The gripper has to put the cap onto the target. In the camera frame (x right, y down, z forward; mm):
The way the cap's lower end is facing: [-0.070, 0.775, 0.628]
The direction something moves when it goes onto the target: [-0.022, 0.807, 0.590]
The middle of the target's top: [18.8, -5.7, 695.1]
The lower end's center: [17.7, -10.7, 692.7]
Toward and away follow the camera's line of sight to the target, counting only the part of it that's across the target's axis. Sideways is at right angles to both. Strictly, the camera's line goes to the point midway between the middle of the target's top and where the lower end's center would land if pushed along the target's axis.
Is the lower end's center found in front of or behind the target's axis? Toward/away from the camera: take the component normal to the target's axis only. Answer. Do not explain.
Behind

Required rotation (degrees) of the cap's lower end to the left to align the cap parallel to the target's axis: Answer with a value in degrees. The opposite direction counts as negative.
-3

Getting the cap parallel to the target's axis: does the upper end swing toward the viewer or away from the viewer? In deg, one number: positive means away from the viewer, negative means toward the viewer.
3

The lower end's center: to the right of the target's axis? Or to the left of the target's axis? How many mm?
Left, 1.3 mm
